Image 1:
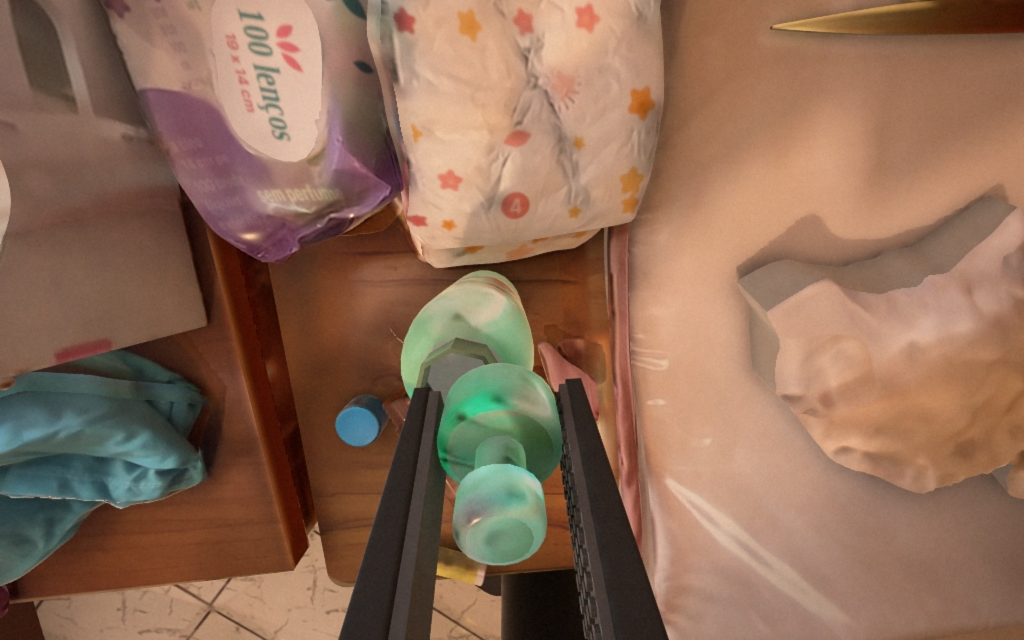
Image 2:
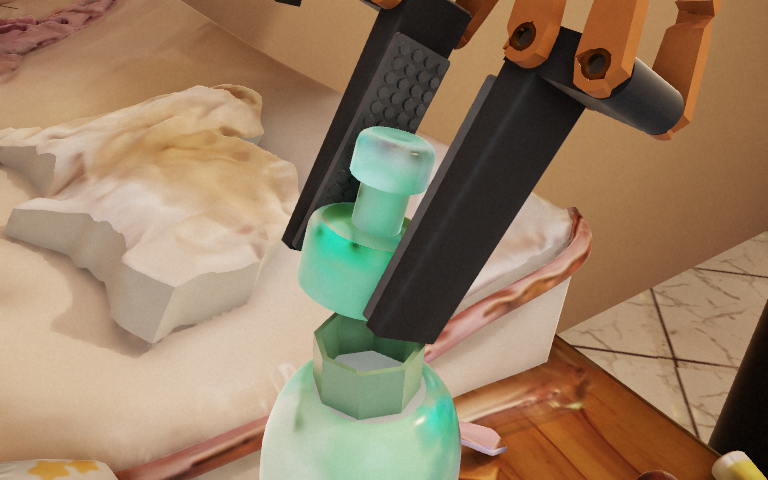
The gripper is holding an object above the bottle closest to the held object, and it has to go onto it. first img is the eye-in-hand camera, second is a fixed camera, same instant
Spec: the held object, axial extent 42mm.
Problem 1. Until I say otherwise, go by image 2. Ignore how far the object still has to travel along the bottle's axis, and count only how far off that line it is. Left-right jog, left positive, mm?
-3.4 mm
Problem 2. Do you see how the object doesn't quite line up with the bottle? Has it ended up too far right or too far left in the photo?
It's ended up too far left.
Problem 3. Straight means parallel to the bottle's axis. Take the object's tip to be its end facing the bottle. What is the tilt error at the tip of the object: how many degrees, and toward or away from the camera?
7° toward the camera
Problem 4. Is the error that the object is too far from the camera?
Yes
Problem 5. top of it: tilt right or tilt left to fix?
left
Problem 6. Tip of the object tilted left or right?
Left
